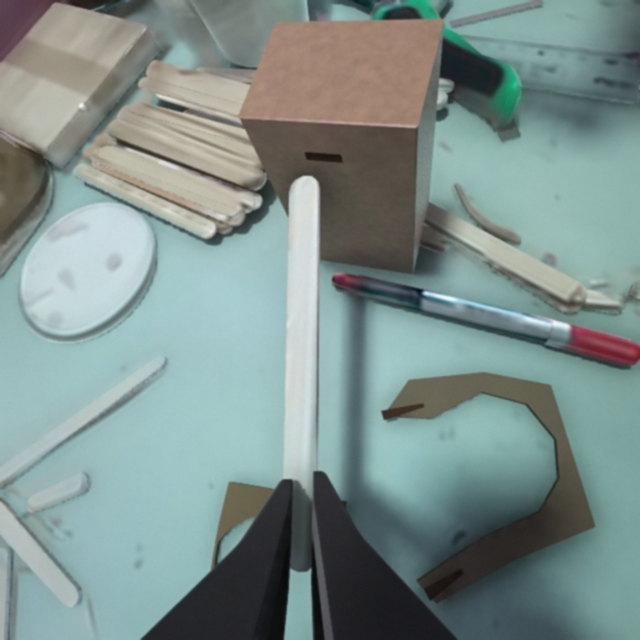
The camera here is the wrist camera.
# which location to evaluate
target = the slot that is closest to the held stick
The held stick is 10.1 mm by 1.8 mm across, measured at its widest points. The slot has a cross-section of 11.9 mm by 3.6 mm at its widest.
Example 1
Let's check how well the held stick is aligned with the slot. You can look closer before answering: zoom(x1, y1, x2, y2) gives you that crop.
zoom(230, 120, 400, 290)
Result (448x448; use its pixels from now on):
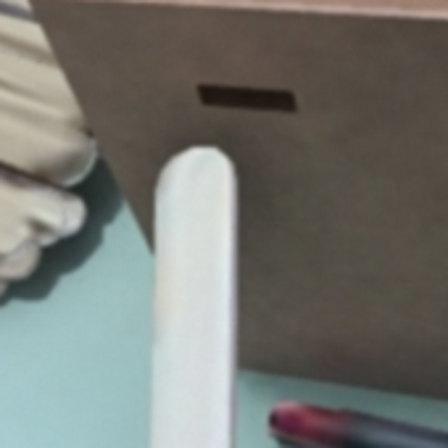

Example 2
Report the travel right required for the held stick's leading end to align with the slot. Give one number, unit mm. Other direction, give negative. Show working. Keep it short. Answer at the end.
Leading end at (196, 151), slot at (246, 98)
Gap along the axis ≈ 5.3 mm
Pushed straight in, it lands at (208, 114)
Its miss has a component of 31.8 px left
Scale that way ≈ 8.52 px/mm
Offset = 31.8 / 8.52 = 3.7 mm
Answer: 3.7

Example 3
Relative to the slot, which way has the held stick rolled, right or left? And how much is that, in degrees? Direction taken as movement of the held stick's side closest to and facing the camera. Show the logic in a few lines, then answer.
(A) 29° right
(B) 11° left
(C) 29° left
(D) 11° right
Across its leading end, its midline runs from (168, 157) to (224, 144)
Matched to the slot, that would run from (166, 154) to (226, 147)
So it's rolled about 11° left
Answer: B

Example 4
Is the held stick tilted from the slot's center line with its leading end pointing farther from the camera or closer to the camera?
Closer

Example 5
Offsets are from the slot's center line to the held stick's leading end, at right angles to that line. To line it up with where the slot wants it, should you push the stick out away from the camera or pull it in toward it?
Pull in

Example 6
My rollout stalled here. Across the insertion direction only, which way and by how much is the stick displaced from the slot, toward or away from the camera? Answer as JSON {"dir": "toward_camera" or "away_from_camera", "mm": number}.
{"dir": "away_from_camera", "mm": 5.4}

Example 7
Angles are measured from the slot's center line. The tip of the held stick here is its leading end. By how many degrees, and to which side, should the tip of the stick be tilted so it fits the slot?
16° to the right

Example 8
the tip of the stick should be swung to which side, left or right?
right
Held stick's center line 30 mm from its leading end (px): (192, 392)
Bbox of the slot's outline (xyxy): [195, 83, 298, 113]
